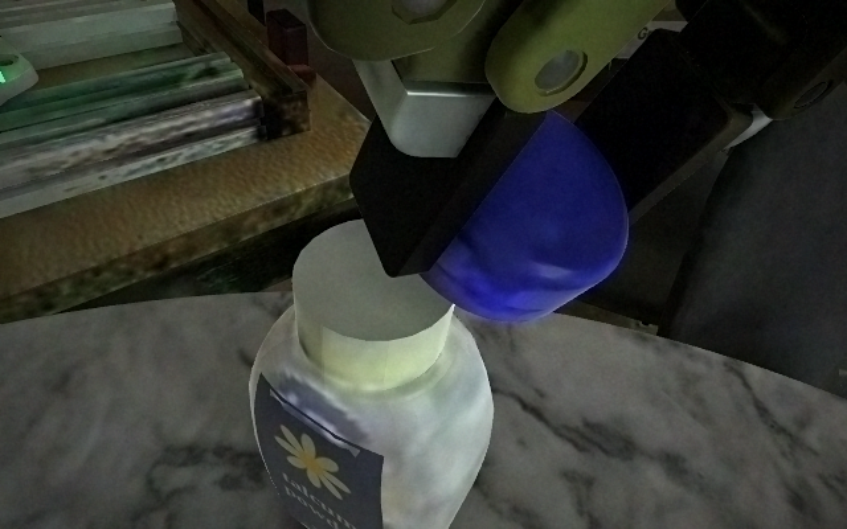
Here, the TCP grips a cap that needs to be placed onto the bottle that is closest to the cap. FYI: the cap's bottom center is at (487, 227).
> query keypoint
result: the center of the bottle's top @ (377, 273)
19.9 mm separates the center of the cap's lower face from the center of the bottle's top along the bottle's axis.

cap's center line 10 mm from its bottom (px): (516, 197)
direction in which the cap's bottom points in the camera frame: [-0.41, 0.47, 0.78]
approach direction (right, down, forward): [-0.09, 0.69, 0.72]
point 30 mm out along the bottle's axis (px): (382, 160)
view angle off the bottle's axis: 43°
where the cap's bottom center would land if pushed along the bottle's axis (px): (471, 295)
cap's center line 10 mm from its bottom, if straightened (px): (497, 185)
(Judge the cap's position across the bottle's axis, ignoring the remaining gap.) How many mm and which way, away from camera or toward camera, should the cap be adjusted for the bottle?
2.6 mm away from the camera.
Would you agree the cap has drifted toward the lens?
Yes
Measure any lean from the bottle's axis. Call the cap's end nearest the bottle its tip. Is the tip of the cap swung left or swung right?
It's swung left.
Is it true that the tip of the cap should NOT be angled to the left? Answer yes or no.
yes
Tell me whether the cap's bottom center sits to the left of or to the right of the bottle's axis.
right
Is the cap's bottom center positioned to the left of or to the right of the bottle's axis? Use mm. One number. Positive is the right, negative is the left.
20.9
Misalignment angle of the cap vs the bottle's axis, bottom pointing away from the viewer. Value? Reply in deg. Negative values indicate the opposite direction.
10
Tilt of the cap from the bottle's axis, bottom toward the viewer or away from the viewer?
away
